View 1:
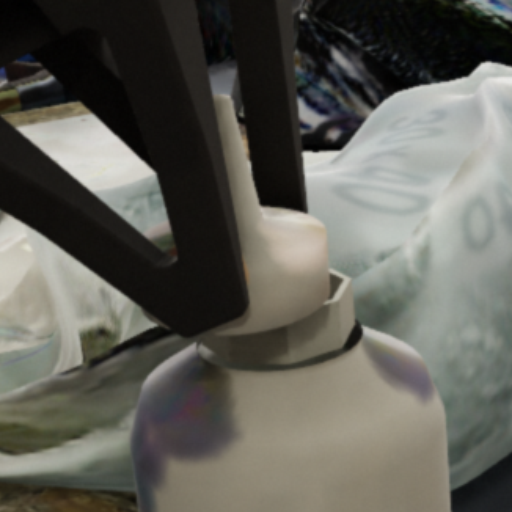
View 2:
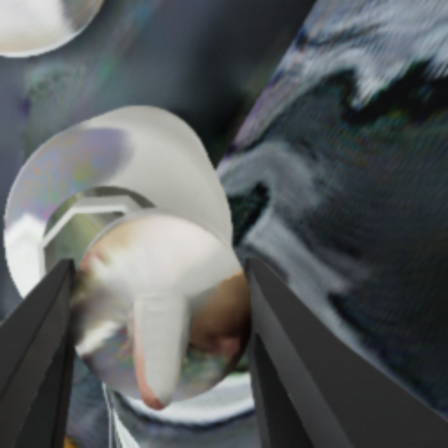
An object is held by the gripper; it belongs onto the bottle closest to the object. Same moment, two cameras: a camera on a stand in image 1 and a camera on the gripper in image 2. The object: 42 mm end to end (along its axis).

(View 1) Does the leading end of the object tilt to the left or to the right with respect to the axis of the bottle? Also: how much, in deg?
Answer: Left, 1°
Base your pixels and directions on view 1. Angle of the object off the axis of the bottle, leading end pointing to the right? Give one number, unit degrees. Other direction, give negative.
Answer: -1
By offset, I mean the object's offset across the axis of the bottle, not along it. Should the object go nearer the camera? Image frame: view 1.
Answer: No
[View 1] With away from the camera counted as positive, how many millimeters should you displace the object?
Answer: 11.4 mm
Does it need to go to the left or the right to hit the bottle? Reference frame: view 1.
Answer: right
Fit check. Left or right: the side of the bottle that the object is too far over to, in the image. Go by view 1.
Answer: Left
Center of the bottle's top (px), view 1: [274, 288]
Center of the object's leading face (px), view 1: [236, 299]
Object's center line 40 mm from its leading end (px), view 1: [218, 102]
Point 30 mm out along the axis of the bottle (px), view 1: [259, 146]
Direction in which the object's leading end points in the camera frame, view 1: [0.05, 0.93, 0.35]
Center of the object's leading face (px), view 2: [160, 288]
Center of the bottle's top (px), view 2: [102, 269]
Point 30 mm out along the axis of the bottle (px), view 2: [78, 332]
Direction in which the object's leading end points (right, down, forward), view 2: [0.04, -0.05, 1.00]
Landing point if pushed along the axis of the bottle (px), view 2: [160, 283]
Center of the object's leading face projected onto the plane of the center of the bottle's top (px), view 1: [237, 313]
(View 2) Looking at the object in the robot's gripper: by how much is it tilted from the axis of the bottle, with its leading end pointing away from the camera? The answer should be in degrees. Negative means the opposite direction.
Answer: 2
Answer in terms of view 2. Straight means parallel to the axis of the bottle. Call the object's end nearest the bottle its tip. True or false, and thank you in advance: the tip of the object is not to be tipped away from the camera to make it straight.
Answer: True
